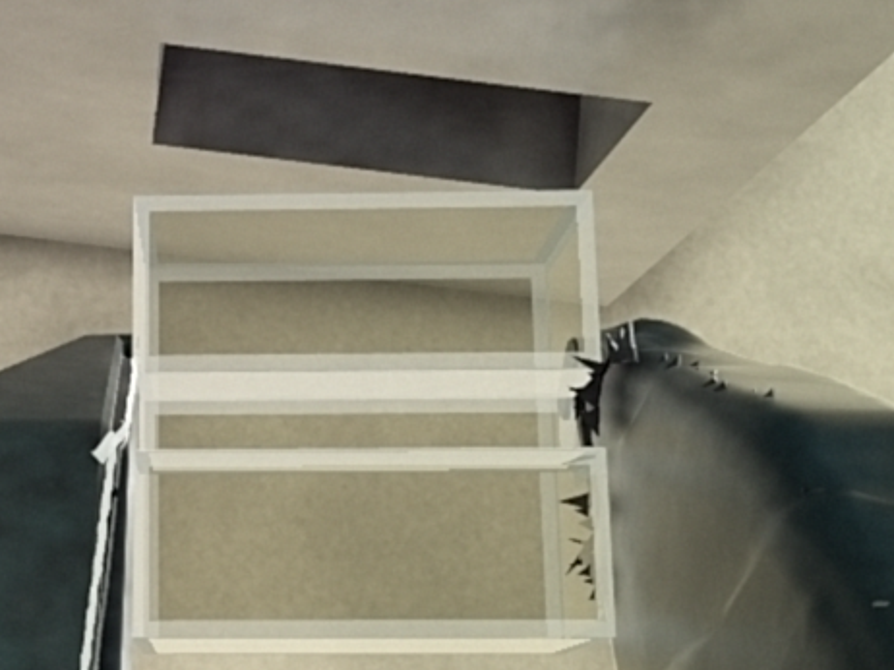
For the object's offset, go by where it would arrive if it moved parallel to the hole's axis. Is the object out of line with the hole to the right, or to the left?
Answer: left
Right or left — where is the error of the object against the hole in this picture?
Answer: Left
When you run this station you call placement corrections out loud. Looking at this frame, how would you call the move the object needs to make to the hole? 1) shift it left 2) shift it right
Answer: 2
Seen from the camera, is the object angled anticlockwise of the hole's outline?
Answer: Yes
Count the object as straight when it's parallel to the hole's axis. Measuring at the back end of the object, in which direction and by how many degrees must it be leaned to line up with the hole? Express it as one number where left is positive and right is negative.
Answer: +6°
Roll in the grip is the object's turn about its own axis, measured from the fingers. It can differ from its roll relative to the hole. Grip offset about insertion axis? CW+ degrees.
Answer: -3°
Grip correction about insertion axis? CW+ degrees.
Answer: +3°
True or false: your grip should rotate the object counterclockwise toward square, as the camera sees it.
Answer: False
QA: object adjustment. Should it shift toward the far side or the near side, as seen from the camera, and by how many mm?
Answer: Near side, 3.7 mm
